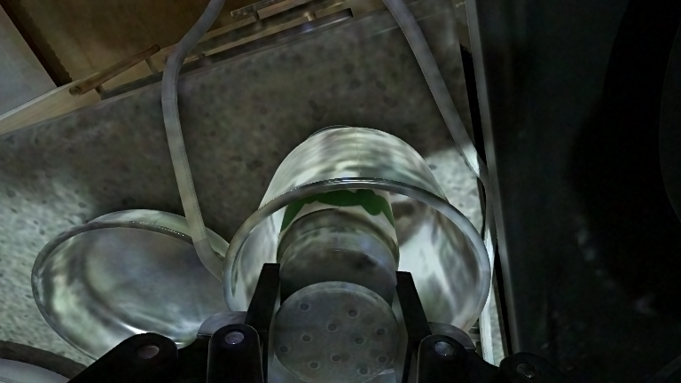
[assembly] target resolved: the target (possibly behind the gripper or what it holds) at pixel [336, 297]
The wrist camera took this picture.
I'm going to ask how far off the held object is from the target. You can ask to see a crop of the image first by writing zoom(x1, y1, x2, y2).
zoom(220, 133, 470, 383)
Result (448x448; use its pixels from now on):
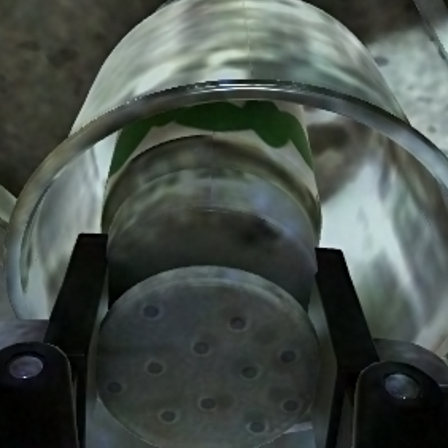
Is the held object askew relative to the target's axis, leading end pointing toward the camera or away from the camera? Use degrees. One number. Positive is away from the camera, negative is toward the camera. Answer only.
7
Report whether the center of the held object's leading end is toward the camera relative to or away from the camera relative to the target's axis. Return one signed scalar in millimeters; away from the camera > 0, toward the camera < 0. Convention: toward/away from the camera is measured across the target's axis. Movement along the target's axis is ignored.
3
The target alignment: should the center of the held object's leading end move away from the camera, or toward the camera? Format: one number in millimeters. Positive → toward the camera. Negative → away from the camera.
3
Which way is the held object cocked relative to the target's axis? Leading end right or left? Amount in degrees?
0°
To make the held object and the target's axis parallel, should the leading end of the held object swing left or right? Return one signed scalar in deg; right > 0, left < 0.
0
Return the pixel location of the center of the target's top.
(209, 294)
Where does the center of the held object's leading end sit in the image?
(207, 354)
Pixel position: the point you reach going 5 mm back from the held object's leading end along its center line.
(206, 375)
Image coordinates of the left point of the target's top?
(98, 291)
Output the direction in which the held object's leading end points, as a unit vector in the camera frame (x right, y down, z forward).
[0.00, -0.40, 0.91]
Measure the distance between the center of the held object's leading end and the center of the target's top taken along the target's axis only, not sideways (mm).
11 mm
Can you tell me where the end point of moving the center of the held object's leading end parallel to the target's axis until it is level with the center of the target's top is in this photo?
(208, 305)
